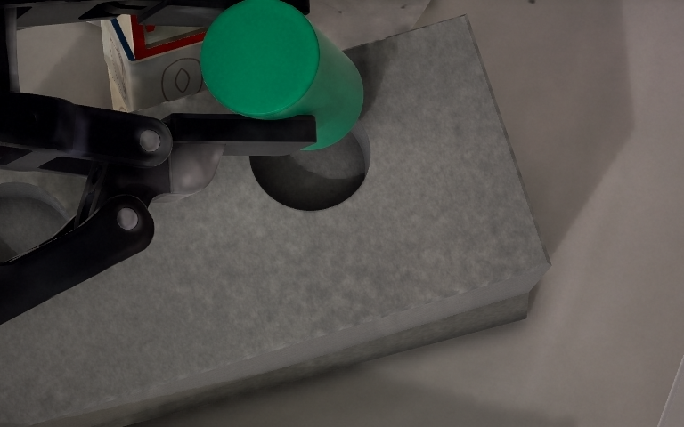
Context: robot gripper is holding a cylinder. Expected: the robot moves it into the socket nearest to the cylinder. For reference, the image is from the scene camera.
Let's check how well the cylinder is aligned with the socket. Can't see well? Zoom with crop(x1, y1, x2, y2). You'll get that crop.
crop(170, 0, 520, 350)
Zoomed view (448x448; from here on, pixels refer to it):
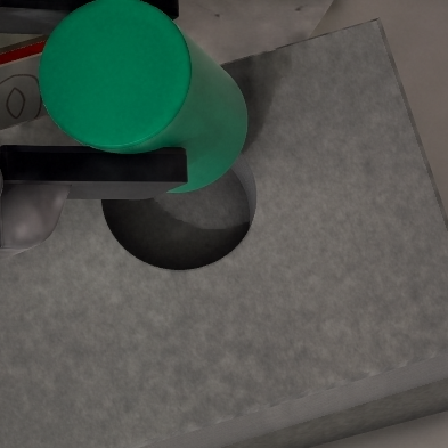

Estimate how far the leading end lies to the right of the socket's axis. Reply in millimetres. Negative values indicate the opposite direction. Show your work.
Leading end at [178, 123], socket at [179, 195]
Gap along the axis ≈ 7.4 mm
Pushed straight in, it lands at [176, 132]
Its miss has a component of 3.1 px to the left
Scale that way ≈ 4.89 px/mm
Offset = 3.1 / 4.89 = 0.6 mm
=> -0.6

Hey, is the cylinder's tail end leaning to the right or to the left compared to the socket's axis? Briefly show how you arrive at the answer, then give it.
Leading end at [178, 123]
50 mm back along its center line: [121, 83]
If it were straight, that would be at [193, 59]
The difference has a component of 71.4 px to the left
At about 5.34 px/mm, that's 71.4 / 5.34 = 13.4 mm
Its tail end leans asin(13.4 / 50) = 16° that way, so its leading end points to the right
=> left

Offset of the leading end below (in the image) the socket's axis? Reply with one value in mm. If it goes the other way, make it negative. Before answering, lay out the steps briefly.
Leading end at [178, 123], socket at [179, 195]
Gap along the axis ≈ 7.4 mm
Pushed straight in, it lands at [176, 132]
Its miss has a component of 63.3 px toward the top of the picture
Scale that way ≈ 4.77 px/mm
Offset = 63.3 / 4.77 = 13.3 mm
=> -13.3

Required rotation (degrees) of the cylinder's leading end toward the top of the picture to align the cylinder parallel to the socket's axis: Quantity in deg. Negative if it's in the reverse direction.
-5

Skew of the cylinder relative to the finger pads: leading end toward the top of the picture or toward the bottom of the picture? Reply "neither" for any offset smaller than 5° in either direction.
neither
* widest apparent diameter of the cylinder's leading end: 142 px
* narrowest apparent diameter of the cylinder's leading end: 136 px
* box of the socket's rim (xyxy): [101, 122, 256, 270]
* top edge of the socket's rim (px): [179, 119]
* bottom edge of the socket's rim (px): [178, 272]
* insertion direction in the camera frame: [-0.07, 0.19, 0.98]
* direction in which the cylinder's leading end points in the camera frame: [0.20, 0.11, 0.97]
